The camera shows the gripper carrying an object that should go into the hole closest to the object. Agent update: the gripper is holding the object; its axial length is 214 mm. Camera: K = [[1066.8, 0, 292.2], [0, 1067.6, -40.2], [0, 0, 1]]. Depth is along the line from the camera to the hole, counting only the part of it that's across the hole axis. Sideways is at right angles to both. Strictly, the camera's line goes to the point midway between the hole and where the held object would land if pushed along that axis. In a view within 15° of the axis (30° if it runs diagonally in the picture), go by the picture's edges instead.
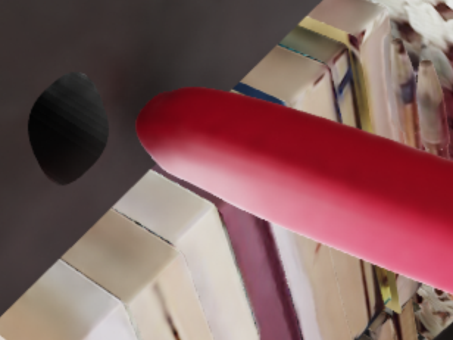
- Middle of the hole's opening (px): [69, 129]
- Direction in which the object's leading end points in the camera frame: [-0.81, -0.20, 0.55]
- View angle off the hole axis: 51 degrees
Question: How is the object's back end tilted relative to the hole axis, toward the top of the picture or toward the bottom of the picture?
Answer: Up
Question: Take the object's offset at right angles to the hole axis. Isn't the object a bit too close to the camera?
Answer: No
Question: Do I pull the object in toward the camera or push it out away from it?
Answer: Pull it in toward the camera, 7.5 mm.
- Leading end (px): [146, 116]
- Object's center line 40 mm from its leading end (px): [400, 213]
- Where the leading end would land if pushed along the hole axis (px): [126, 104]
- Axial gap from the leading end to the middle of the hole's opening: 4.0 mm
